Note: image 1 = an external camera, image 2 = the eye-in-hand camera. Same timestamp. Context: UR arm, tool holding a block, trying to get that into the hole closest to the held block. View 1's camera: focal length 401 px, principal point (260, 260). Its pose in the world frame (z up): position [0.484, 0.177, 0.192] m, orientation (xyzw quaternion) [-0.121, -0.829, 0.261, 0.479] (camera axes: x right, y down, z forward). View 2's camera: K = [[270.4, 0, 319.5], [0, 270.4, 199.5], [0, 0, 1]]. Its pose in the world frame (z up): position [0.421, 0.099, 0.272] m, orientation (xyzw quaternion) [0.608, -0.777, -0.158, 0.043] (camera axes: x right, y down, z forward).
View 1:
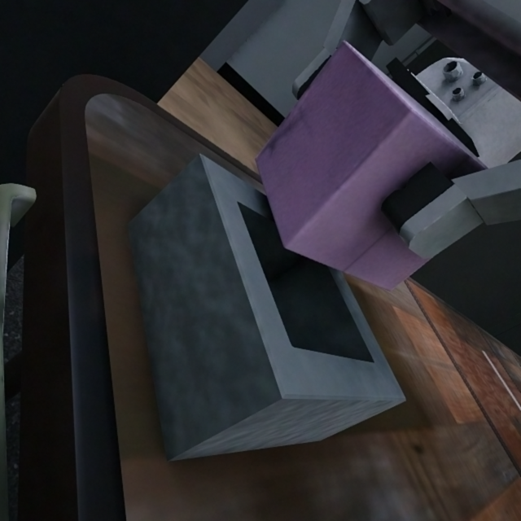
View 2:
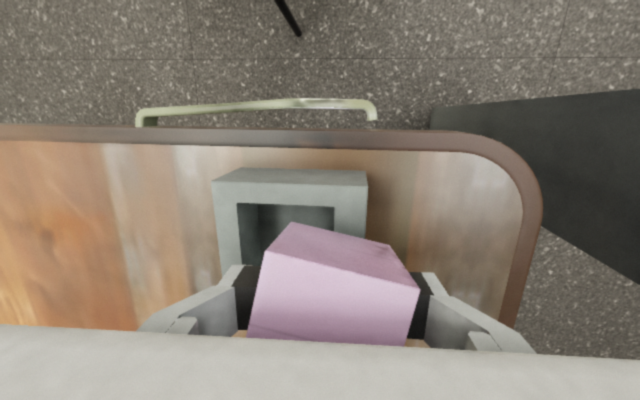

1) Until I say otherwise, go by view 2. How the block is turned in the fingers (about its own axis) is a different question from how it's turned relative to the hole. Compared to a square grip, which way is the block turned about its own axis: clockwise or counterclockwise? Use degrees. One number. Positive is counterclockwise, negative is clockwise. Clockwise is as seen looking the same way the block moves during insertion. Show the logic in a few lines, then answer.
Across its leading end, its midline runs from (280, 268) to (377, 292)
Square in the fingers, that would run from (279, 278) to (378, 282)
So it's rolled about 12° clockwise
Final answer: -12
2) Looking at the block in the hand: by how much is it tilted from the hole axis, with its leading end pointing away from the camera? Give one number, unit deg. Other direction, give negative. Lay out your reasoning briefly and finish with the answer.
If it were straight, the block would be seen about 34° from end-on
It's seen about 23° from end-on
Its tail end leans 34 - 23 = 11° closer to the camera, so its leading end points farther from the camera
Final answer: +11
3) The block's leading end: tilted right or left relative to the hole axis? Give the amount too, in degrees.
0°
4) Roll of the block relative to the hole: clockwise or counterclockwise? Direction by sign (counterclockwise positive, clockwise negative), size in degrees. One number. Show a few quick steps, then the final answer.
Across its leading end, its midline runs from (280, 268) to (377, 292)
Matched to the hole, that would run from (279, 278) to (378, 282)
So it's rolled about 12° clockwise
Final answer: -12
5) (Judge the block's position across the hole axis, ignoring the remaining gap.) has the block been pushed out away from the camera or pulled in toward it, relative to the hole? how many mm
pushed out away from the camera, 2.8 mm
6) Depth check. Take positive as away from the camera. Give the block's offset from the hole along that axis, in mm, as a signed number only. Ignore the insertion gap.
+2.8
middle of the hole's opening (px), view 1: (308, 285)
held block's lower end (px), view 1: (320, 224)
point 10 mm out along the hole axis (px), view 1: (333, 268)
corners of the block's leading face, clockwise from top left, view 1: (253, 159), (344, 207), (390, 292), (282, 248)
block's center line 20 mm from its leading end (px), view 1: (358, 183)
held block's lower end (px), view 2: (328, 280)
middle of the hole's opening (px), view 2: (285, 250)
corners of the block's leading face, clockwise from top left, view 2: (291, 220), (390, 244), (364, 338), (269, 314)
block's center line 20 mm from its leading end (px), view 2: (327, 299)
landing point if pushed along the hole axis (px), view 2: (330, 269)
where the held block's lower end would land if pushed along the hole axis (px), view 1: (299, 239)
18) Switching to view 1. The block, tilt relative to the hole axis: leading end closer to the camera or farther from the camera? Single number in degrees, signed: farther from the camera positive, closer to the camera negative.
+8
